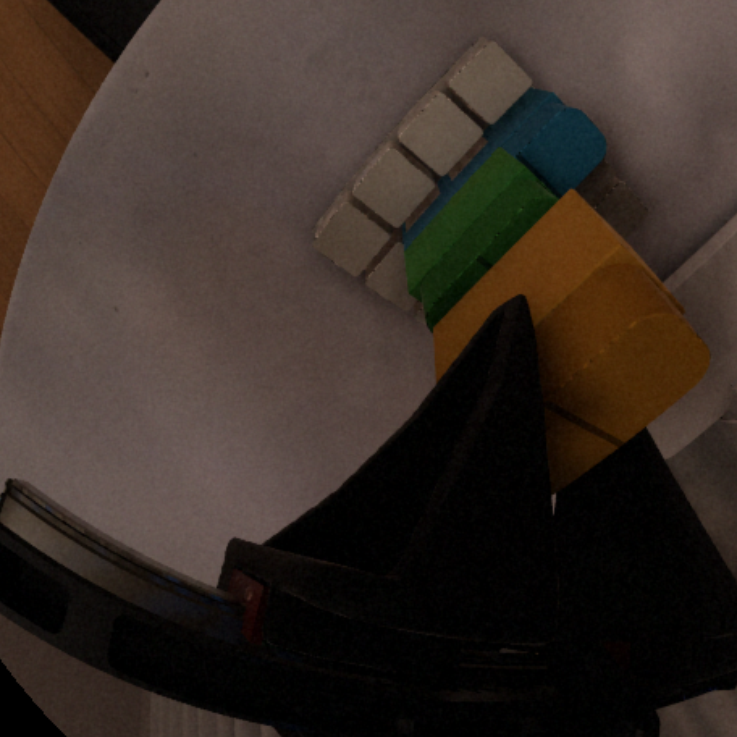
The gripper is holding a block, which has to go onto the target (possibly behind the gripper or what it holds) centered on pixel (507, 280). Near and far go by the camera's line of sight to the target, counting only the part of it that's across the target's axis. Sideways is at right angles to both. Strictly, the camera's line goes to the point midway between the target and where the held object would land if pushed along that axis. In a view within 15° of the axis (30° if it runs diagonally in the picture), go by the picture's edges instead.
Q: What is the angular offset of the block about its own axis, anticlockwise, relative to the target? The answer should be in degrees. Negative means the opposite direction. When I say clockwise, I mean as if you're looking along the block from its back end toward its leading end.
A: +1.4

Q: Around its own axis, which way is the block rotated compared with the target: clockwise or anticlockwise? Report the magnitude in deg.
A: anticlockwise, 1.4°

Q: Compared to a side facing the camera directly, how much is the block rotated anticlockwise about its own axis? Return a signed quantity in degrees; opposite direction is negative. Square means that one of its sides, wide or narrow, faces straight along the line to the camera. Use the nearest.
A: +26.2

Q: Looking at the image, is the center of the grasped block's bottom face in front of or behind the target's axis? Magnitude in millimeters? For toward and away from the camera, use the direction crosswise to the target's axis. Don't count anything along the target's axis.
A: behind, 2.7 mm

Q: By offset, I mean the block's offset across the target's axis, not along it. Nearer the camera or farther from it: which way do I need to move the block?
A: Nearer the camera.
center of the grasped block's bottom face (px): (531, 288)
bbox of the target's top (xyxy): [427, 198, 588, 355]
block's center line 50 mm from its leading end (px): (577, 402)
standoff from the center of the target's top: 6.8 mm
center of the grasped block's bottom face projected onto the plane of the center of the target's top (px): (525, 278)
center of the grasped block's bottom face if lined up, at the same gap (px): (512, 290)
